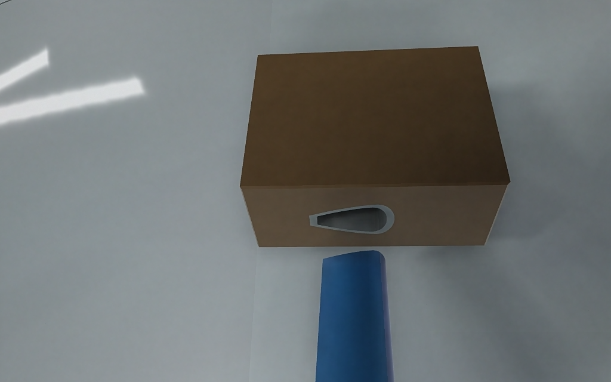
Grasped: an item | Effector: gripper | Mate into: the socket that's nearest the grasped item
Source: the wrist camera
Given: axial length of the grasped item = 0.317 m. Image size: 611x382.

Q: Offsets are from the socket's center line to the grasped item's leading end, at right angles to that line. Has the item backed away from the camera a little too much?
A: Yes
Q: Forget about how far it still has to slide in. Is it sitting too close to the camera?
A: No
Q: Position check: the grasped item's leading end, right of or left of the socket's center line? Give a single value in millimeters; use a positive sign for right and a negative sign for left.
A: 0
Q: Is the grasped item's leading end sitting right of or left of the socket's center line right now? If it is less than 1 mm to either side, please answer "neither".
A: neither
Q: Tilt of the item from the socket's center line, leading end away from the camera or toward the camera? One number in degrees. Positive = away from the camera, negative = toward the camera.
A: +17.4
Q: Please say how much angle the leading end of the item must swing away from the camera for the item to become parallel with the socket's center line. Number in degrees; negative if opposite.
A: -17.4
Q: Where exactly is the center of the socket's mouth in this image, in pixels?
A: (351, 220)
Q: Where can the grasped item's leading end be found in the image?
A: (354, 263)
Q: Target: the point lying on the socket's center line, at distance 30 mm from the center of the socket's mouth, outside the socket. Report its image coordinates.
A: (354, 357)
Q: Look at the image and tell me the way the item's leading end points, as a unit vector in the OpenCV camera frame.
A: [0.07, -0.60, 0.80]
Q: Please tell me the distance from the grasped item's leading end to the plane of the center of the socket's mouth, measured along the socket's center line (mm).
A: 10 mm
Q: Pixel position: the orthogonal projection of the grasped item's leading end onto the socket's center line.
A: (352, 259)
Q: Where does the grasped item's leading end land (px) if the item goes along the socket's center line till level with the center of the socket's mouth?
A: (353, 224)
